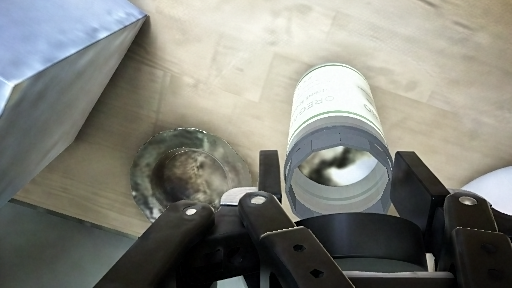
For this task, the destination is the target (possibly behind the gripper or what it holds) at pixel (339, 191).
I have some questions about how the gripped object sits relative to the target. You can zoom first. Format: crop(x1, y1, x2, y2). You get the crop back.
crop(240, 28, 500, 288)
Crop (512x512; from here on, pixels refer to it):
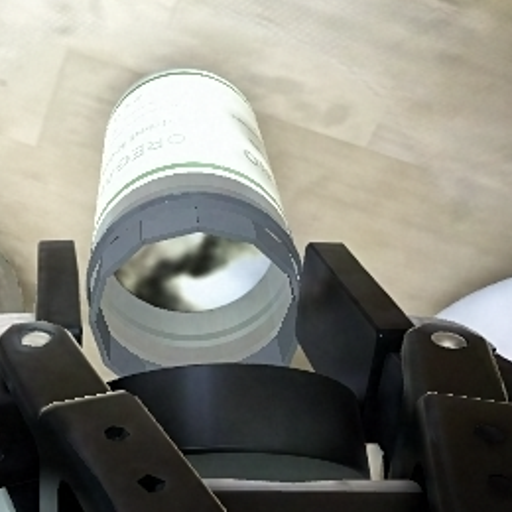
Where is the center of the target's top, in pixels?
[196, 322]
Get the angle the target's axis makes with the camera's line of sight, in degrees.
34°
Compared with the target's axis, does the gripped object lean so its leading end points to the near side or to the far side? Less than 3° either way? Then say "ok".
near side
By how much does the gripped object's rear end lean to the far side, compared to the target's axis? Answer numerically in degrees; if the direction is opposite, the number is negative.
32
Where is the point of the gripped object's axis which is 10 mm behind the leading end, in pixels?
[214, 472]
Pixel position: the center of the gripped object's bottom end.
[208, 415]
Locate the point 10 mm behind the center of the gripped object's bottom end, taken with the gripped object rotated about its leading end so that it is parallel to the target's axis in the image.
[212, 454]
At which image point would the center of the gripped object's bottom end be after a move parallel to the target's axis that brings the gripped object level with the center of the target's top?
[197, 322]
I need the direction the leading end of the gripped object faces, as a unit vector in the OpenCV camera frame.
[0.01, -0.86, 0.51]
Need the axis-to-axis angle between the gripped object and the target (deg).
32°
